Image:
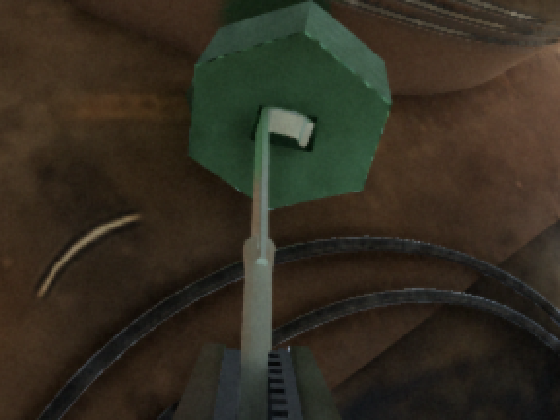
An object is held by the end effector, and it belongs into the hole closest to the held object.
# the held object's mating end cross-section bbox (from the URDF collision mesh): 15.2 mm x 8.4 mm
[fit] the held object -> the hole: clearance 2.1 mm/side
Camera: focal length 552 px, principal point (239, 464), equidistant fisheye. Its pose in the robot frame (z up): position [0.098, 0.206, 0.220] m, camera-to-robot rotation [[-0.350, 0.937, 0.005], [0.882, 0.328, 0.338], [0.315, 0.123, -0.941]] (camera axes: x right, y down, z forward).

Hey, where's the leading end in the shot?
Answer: (284, 120)

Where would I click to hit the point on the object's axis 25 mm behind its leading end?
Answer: (285, 161)

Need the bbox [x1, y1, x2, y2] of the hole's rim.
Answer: [249, 104, 321, 152]

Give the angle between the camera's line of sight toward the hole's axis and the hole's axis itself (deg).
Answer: 27

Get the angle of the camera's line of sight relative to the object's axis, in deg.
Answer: 26

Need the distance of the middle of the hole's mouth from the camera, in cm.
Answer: 17.3 cm

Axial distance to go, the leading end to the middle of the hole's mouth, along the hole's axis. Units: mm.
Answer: 1.4 mm

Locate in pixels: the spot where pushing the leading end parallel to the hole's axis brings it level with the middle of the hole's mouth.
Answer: (284, 118)

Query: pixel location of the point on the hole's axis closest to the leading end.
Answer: (283, 130)

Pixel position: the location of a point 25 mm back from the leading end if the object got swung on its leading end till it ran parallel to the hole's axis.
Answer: (275, 161)

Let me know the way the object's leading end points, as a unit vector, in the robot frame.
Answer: [-0.84, -0.10, -0.53]

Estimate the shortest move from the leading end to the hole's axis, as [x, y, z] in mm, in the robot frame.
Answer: [1.5, 1.7, -2.7]

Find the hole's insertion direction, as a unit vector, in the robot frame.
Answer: [-0.87, 0.00, -0.50]

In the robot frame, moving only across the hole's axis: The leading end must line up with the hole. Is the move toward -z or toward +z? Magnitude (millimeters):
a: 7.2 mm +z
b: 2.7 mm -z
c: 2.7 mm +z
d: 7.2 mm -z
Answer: b

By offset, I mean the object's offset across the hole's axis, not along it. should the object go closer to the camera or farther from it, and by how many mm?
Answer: farther from the camera, 3.5 mm

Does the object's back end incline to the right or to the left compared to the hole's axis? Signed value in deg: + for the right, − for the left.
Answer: 6

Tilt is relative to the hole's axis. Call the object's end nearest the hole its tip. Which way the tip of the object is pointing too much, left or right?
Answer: It points too much to the left.

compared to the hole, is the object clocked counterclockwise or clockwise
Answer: clockwise

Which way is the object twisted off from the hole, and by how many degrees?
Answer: Clockwise, 5°

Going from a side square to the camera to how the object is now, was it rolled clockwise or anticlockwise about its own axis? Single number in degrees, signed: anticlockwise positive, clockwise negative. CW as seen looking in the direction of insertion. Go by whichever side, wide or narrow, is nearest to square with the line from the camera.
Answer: -17

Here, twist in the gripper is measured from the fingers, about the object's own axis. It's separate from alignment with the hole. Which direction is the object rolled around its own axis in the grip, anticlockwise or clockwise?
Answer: clockwise
